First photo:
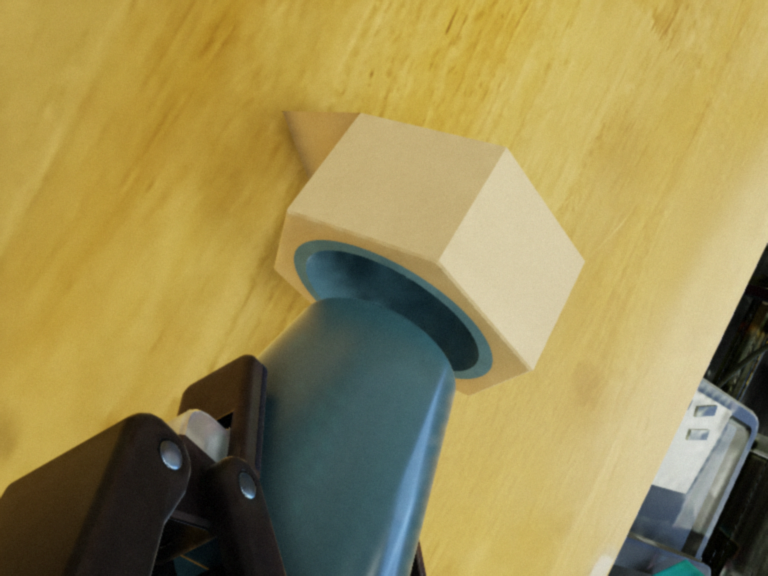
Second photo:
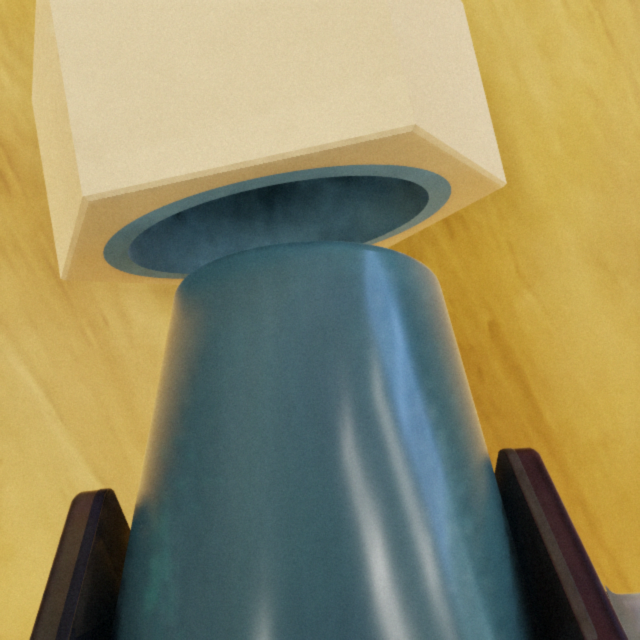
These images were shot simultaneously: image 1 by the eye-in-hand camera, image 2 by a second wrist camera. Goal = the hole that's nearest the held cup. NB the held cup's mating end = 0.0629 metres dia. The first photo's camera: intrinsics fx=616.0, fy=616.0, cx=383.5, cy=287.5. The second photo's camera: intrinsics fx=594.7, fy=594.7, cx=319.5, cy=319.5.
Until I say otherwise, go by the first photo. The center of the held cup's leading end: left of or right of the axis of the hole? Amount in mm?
Right, 3.6 mm
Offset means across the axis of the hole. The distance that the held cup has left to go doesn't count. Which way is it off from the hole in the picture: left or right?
Right
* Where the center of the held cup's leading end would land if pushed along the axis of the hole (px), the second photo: x=294, y=229
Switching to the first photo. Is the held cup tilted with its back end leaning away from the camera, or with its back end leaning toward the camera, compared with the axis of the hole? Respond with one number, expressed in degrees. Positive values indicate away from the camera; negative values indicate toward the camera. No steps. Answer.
-15.4
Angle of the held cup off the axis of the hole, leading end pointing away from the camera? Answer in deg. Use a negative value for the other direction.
15.4
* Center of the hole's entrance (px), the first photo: x=389, y=315
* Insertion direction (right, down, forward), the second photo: [-0.20, -0.97, 0.10]
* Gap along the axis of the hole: 14.5 mm
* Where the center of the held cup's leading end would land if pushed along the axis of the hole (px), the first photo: x=398, y=320
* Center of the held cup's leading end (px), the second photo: x=307, y=295
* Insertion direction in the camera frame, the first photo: [0.49, -0.78, 0.39]
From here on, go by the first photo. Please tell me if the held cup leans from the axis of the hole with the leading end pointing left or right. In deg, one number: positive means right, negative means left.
-1.2
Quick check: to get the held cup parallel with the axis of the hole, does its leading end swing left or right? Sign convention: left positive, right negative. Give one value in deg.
-1.2
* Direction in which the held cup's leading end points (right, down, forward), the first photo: [0.41, -0.67, 0.62]
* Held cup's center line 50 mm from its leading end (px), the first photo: x=298, y=493
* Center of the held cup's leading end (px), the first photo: x=376, y=357
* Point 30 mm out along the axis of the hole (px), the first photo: x=341, y=391
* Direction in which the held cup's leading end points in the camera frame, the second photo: [-0.05, -0.95, 0.32]
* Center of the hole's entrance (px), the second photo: x=281, y=234
